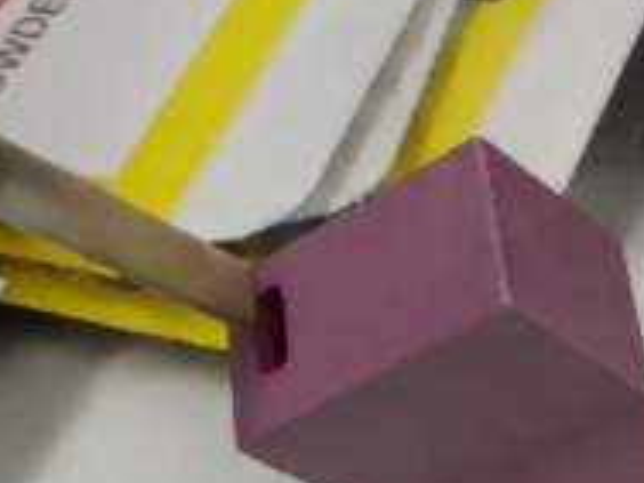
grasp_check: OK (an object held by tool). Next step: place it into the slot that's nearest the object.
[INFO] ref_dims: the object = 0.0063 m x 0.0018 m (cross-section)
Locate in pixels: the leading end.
x=243, y=297
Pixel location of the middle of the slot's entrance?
x=270, y=329
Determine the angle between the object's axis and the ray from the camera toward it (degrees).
49
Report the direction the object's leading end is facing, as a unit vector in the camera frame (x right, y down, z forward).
[0.53, 0.34, 0.78]
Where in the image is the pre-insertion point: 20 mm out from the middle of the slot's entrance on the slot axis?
x=72, y=221
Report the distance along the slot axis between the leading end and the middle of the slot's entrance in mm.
0.7 mm
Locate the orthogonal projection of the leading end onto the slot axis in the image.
x=264, y=326
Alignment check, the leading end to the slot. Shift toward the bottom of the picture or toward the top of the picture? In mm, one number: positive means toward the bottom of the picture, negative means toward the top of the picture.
1.2
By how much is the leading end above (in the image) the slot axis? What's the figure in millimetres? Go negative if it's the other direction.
1.2
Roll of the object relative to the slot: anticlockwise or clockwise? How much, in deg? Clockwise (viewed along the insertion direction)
1 degree anticlockwise
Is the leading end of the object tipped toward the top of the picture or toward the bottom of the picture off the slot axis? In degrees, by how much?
2 degrees up
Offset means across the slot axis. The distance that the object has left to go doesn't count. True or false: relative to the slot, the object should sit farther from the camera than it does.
False
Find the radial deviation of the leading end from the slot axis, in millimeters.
4.1
